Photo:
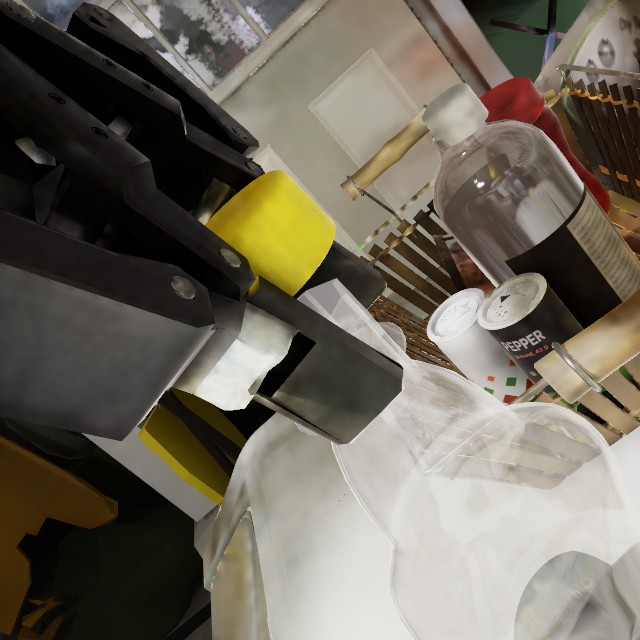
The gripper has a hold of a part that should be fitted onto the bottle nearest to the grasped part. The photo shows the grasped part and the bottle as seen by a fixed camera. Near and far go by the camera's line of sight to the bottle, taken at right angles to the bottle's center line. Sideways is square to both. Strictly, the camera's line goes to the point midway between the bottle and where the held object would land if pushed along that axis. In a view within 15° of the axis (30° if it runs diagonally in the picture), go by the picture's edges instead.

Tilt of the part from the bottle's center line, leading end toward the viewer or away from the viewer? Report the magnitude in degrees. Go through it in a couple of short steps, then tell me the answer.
If it were straight, the part would be seen about 73° from end-on
It's seen about 73° from end-on
Its tail end leans 73 - 73 = 0°
Answer: 0°

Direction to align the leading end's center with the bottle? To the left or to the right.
Left
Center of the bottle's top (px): (296, 325)
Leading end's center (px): (276, 277)
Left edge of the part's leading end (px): (221, 333)
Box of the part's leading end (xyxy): [220, 220, 336, 337]
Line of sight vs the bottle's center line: 69°
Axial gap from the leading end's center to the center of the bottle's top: 11.2 mm
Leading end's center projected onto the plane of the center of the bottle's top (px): (310, 310)
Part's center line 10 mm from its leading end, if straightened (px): (245, 245)
